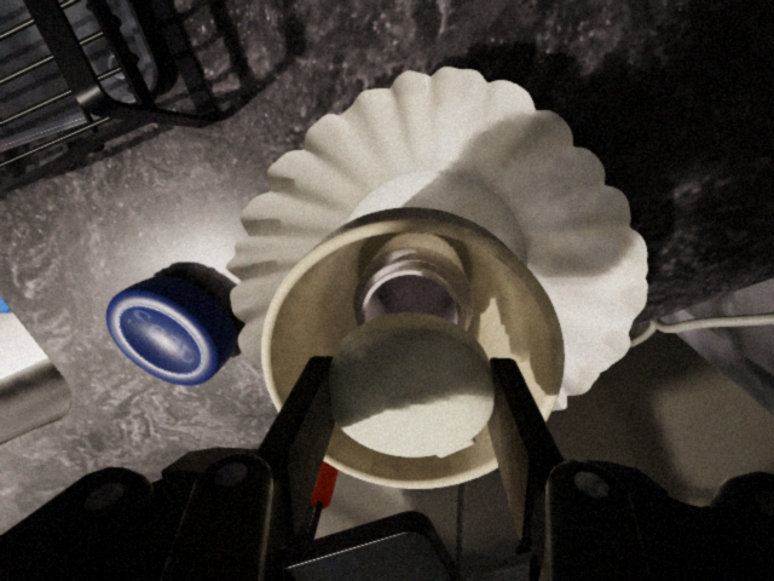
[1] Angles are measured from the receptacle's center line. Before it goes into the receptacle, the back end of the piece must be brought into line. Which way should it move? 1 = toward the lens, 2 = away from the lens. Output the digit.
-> 1

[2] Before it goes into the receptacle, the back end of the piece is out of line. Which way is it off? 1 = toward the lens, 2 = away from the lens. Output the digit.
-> 2

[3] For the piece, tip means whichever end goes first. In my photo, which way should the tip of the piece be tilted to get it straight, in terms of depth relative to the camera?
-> Away from the camera
